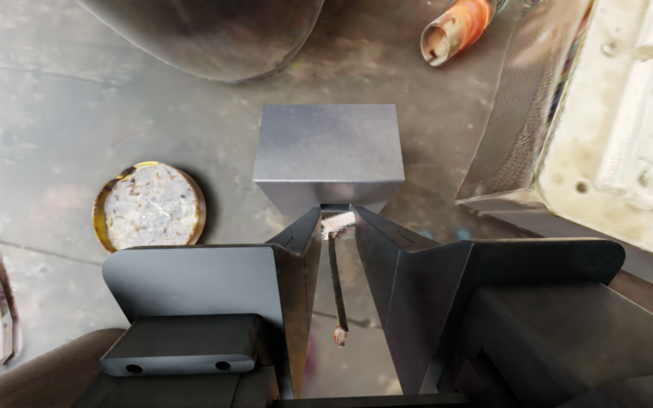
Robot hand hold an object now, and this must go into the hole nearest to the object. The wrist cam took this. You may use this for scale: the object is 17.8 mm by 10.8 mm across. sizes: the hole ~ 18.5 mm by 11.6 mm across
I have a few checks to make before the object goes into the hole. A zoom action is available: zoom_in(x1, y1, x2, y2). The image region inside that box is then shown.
zoom_in(250, 170, 470, 390)
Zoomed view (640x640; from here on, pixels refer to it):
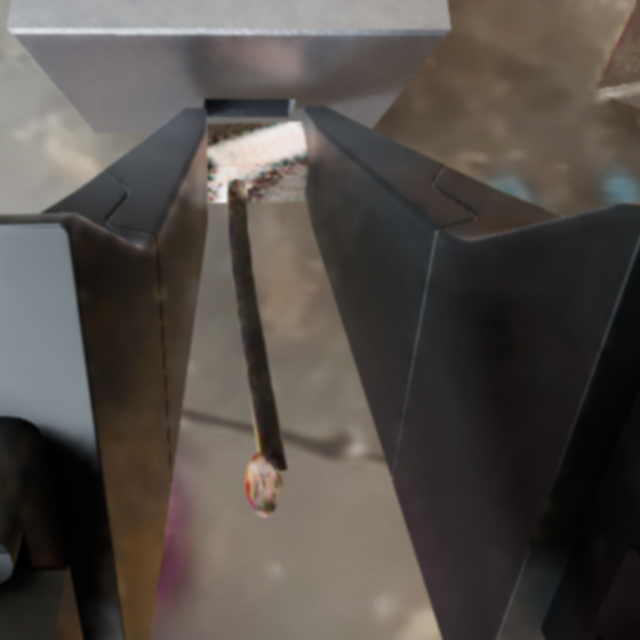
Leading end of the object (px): (255, 141)
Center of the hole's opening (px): (247, 108)
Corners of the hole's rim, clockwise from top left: (200, 98), (296, 99), (290, 117), (203, 116)
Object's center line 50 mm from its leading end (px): (262, 437)
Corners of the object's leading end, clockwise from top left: (206, 122), (304, 120), (301, 159), (210, 160)
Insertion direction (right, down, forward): [0.01, -0.94, 0.33]
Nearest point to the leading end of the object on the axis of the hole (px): (247, 149)
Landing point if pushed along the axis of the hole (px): (255, 98)
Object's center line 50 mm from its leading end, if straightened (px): (257, 443)
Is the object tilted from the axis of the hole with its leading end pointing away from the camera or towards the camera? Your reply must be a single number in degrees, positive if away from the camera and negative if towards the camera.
+26.3
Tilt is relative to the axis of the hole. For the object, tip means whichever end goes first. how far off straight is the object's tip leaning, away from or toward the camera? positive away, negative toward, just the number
+26.3°
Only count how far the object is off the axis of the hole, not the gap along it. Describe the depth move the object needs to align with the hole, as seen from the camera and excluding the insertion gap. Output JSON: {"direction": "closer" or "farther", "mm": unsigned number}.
{"direction": "farther", "mm": 6.4}
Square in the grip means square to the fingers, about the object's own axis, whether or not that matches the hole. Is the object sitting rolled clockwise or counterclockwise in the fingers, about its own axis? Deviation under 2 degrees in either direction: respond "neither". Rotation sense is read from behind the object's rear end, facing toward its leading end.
Counterclockwise
